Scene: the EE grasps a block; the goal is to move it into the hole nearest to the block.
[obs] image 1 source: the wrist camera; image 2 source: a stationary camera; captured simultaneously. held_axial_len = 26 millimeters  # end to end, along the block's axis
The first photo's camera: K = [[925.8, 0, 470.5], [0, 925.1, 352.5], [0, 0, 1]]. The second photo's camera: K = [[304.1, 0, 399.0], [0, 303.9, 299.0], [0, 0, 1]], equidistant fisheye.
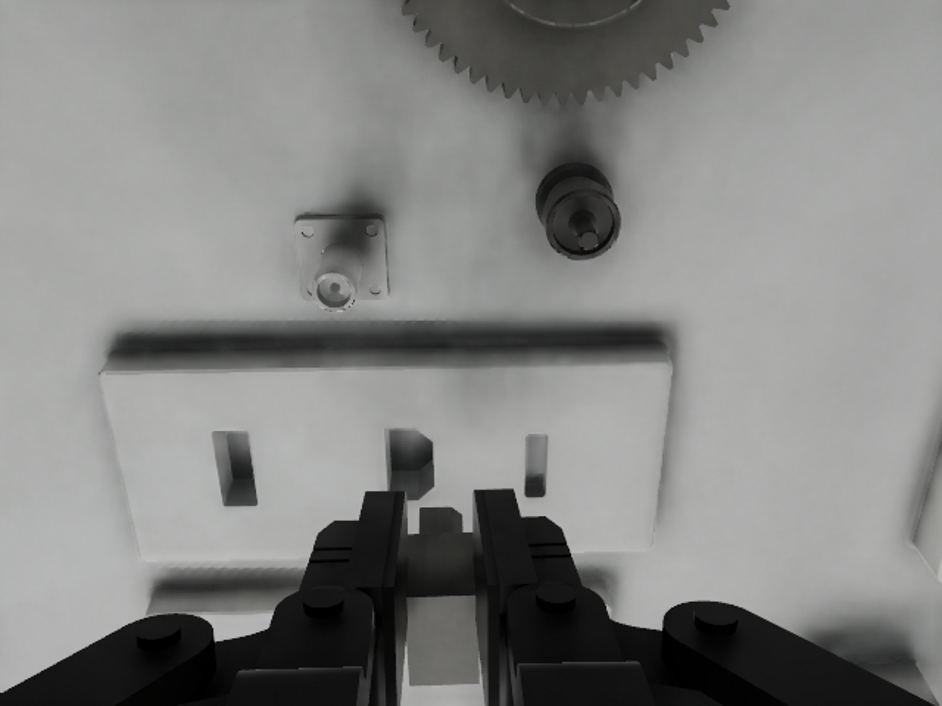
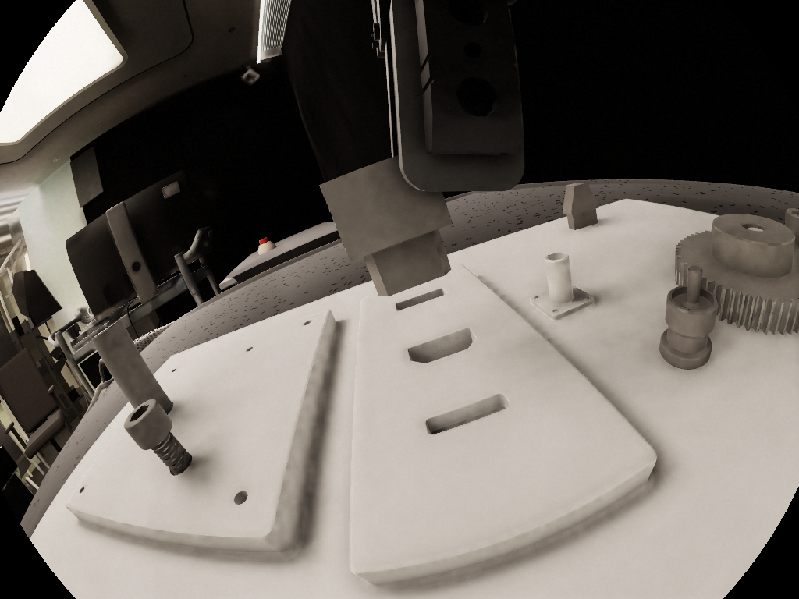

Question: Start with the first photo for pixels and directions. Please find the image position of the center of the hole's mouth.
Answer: (410, 465)

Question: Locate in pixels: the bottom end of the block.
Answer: (442, 540)

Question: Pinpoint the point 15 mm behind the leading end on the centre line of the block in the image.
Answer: (442, 596)

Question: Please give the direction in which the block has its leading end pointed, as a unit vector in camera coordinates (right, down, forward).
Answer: [-0.03, -0.49, 0.87]

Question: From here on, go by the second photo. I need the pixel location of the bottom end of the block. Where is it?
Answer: (414, 280)

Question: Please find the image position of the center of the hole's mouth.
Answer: (442, 346)

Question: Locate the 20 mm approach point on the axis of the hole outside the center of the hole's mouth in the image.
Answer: (421, 279)

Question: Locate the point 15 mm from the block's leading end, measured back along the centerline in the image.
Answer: (390, 215)

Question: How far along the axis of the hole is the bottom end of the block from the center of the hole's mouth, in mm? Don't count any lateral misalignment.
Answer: 22.6 mm

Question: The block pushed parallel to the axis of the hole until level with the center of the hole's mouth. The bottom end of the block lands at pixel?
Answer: (440, 362)

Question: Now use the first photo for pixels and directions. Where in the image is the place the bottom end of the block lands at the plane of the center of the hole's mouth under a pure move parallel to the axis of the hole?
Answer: (442, 472)

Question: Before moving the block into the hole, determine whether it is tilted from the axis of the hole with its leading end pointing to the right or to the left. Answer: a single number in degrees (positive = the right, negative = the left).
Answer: -0.4

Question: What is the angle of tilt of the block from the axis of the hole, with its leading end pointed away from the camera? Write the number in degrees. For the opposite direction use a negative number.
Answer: -1.3

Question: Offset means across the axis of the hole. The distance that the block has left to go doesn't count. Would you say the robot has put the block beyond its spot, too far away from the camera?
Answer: Yes
